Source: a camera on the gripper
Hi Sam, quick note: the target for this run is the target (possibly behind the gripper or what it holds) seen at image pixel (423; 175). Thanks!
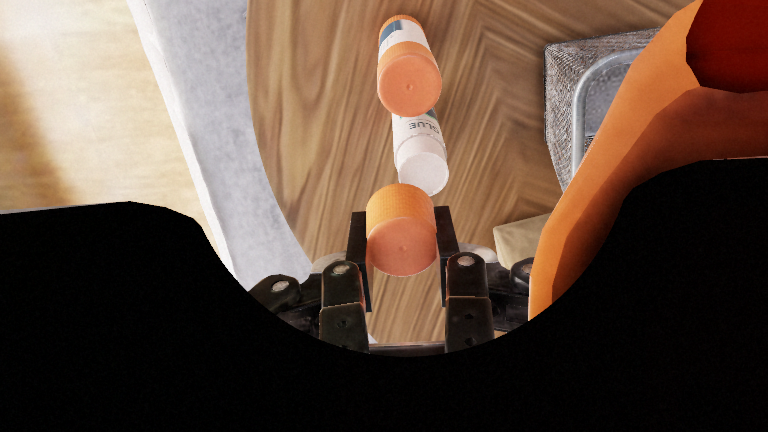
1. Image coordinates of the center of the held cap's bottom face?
(400, 213)
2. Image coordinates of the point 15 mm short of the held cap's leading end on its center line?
(401, 234)
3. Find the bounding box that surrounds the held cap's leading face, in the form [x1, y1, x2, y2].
[365, 183, 434, 241]
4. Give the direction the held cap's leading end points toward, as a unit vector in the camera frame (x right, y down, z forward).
[-0.01, -0.52, 0.85]
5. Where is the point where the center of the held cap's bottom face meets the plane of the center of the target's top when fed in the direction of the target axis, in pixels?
(397, 172)
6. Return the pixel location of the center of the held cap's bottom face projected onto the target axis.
(430, 216)
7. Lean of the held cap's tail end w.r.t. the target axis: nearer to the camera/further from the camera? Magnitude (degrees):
1° further
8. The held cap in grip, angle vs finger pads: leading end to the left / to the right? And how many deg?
1° left
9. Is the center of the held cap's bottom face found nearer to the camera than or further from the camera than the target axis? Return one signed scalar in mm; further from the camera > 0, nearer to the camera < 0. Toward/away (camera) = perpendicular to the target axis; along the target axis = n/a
-3.3
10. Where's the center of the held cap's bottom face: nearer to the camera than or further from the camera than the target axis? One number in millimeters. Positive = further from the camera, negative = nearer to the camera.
-3.3
